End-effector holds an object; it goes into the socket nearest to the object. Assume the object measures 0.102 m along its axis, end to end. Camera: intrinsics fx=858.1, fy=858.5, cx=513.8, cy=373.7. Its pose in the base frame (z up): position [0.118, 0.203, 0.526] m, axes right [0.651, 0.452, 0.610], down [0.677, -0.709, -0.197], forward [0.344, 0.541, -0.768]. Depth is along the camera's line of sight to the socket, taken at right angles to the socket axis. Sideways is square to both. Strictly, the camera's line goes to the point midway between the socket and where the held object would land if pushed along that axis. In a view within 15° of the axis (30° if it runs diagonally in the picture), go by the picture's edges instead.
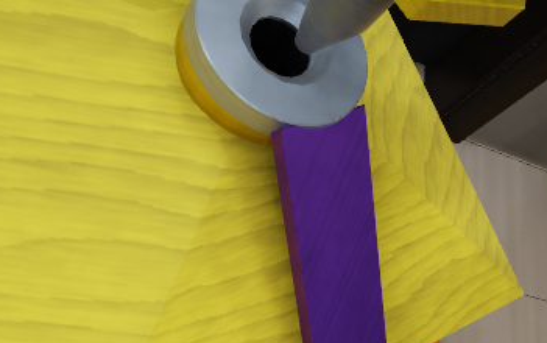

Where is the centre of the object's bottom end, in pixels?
[305, 44]
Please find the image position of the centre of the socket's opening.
[287, 39]
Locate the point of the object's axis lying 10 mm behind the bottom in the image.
[335, 11]
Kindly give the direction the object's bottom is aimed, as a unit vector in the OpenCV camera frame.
[-0.65, 0.23, 0.72]
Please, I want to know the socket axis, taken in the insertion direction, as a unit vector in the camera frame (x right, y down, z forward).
[-0.61, 0.20, 0.77]
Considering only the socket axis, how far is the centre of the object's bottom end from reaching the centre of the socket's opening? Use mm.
4 mm
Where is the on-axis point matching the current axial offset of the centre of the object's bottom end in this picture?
[296, 27]
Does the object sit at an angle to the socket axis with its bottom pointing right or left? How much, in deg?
left, 1 degree
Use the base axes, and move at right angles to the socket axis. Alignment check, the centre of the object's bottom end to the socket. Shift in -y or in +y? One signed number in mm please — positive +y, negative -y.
1
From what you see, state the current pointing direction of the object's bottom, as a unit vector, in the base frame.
[-0.02, -0.06, -1.00]
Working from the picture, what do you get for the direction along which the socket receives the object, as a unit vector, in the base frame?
[0.00, 0.00, -1.00]
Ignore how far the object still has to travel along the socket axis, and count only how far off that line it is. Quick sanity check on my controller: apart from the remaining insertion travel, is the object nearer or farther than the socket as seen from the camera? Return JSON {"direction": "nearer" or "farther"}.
{"direction": "nearer"}
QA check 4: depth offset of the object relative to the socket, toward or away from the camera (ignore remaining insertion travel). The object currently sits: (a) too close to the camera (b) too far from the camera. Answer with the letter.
a
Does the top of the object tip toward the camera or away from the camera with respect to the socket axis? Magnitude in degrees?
away, 4 degrees
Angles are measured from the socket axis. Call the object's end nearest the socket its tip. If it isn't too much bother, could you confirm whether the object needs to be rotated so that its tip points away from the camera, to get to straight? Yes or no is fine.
Yes
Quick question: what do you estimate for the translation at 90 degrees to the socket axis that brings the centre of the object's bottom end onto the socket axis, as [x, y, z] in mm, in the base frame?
[-2.7, 1.1, 0.0]
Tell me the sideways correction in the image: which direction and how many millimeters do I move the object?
Left, 3 mm
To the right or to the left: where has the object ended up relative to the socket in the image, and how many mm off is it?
To the right, 3 mm
